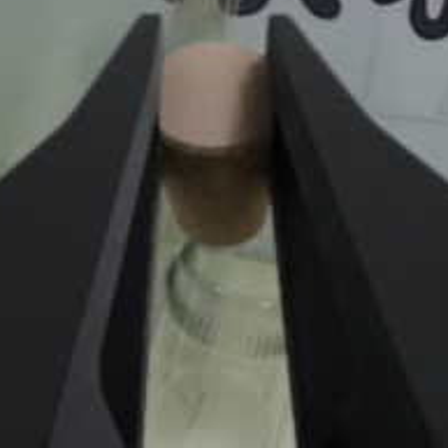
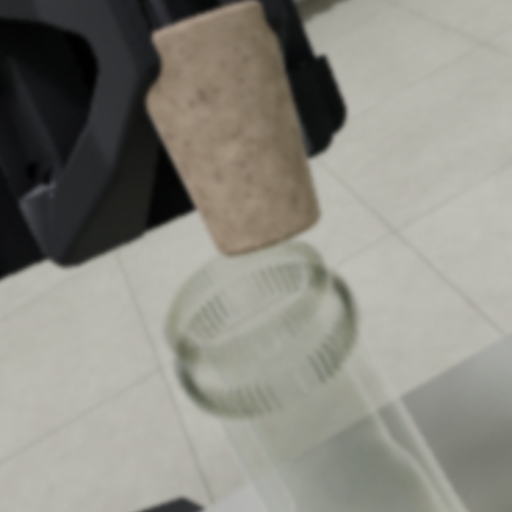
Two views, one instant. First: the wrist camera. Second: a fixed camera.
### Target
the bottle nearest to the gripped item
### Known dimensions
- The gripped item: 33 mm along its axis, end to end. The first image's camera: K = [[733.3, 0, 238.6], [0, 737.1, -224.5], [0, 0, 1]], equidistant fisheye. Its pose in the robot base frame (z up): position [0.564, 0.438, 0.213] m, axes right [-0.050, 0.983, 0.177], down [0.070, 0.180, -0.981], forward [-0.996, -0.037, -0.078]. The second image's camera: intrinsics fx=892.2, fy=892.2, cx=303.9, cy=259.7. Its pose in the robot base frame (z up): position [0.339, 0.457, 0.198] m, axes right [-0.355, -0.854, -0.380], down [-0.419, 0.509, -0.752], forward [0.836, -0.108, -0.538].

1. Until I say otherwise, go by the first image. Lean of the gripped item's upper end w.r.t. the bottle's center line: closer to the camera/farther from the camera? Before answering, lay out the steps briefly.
If it were straight, the gripped item would be seen about 52° from end-on
It's seen about 32° from end-on
Its upper end leans 52 - 32 = 20° closer to the camera, so its leading end points farther from the camera
So: closer
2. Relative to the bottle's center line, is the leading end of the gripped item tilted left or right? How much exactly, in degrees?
7° right
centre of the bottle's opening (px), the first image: [259, 251]
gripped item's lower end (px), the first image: [221, 210]
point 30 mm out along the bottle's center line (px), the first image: [294, 117]
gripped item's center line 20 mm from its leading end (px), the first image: [217, 145]
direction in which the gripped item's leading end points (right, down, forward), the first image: [0.01, 0.91, 0.41]
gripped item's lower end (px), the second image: [271, 237]
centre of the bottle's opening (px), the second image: [239, 289]
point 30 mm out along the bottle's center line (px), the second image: [149, 131]
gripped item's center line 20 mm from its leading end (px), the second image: [225, 112]
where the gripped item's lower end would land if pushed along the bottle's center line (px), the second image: [288, 269]
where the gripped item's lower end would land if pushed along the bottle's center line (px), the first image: [215, 236]
